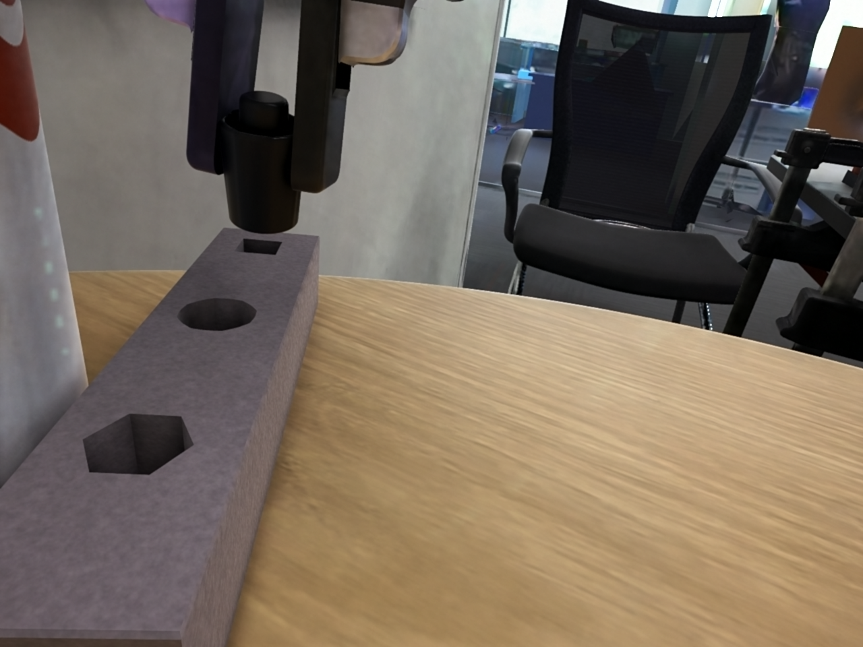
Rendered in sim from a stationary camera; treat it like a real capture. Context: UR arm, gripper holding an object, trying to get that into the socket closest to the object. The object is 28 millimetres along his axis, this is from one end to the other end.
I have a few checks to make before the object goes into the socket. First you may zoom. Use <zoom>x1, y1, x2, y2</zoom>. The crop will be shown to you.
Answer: <zoom>20, 0, 400, 380</zoom>
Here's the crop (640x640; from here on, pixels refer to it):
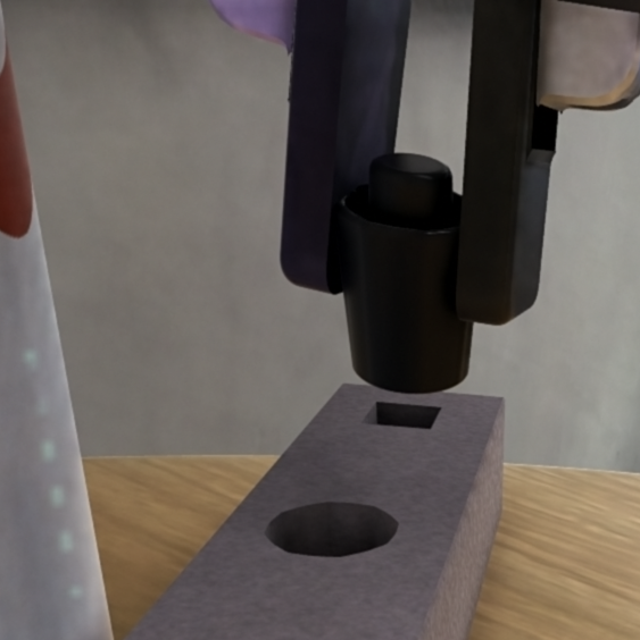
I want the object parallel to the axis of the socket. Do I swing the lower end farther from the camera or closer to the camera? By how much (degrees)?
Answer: closer, 10°
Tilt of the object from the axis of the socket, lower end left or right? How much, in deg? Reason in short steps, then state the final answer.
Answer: Lower end at (411, 367)
20 mm back along its center line: (411, 227)
If it were straight, that would be at (409, 219)
The difference has a component of 0.8 px right
At about 8.09 px/mm, that's 0.8 / 8.09 = 0.1 mm
Its top leans asin(0.1 / 20) = 0° that way
=> 0°
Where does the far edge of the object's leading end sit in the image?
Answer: (408, 342)
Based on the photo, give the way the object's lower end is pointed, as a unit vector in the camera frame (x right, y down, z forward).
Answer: [-0.17, 0.79, 0.59]
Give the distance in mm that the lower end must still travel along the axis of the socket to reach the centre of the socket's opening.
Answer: 24.7 mm
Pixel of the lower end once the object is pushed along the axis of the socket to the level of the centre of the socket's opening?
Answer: (413, 526)
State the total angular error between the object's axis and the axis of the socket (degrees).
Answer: 10°
